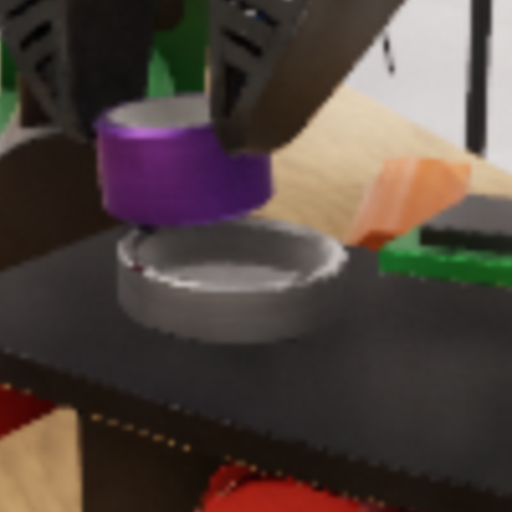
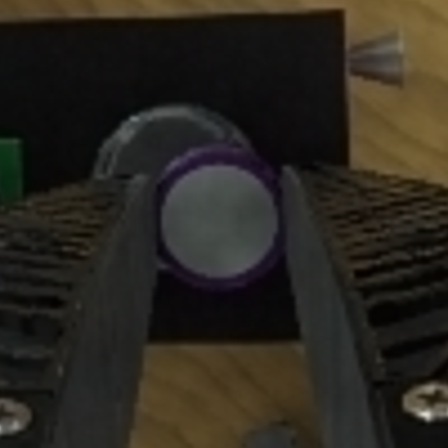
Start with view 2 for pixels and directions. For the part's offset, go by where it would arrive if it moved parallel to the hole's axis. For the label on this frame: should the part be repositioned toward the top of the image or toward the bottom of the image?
Top
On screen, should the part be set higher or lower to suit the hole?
higher
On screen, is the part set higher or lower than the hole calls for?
lower
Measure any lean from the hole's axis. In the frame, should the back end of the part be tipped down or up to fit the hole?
down
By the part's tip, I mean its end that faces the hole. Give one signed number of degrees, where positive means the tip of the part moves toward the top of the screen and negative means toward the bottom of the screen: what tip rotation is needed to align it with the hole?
3
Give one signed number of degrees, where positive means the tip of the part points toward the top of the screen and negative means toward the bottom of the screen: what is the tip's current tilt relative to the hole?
-3
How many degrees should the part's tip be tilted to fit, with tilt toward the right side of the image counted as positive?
6°
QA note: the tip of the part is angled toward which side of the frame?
Left
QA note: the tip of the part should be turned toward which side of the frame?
Right
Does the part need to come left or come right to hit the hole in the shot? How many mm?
Left, 7 mm
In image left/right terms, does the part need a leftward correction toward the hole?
Yes
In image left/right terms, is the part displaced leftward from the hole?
No
